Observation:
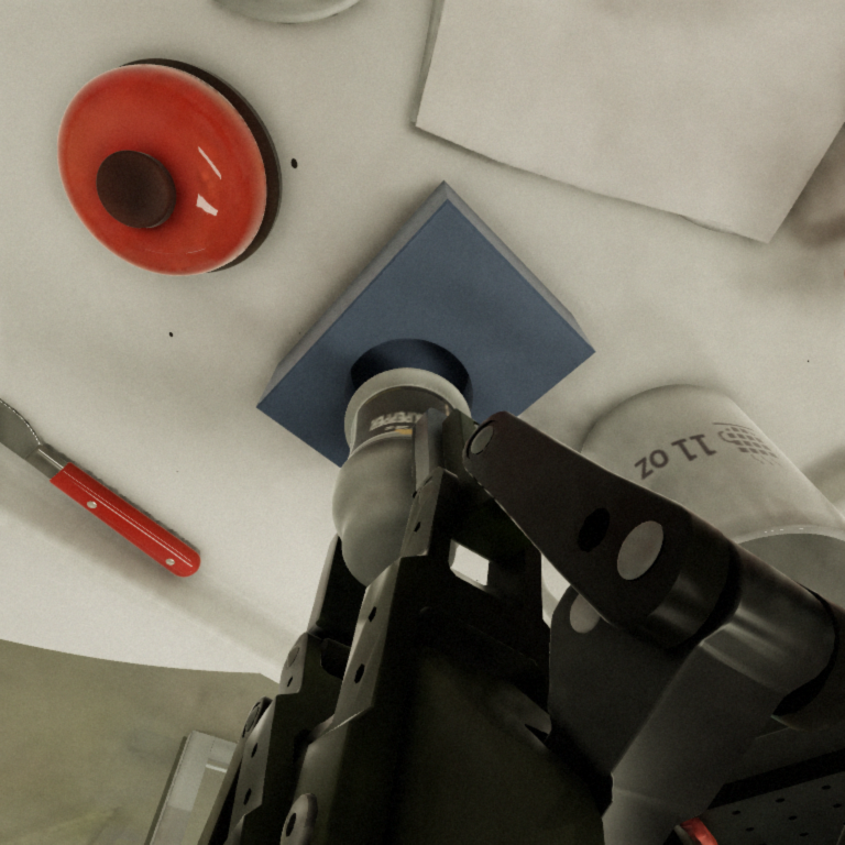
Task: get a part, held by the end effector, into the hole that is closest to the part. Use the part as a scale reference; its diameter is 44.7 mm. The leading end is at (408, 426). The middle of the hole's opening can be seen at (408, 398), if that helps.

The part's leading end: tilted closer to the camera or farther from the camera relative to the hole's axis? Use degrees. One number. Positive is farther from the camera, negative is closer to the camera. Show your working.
Leading end at (408, 426)
50 mm back along its center line: (402, 509)
If it were straight, that would be at (404, 522)
The difference has a component of 12.2 px closer to the camera
At about 2.77 px/mm, that's 12.2 / 2.77 = 4.4 mm
Its back end leans asin(4.4 / 50) = 5° that way, so its leading end points farther from the camera
Answer: 5

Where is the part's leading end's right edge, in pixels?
(471, 429)

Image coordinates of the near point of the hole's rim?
(411, 338)

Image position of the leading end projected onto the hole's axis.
(407, 425)

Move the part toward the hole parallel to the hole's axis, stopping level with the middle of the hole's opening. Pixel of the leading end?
(409, 398)
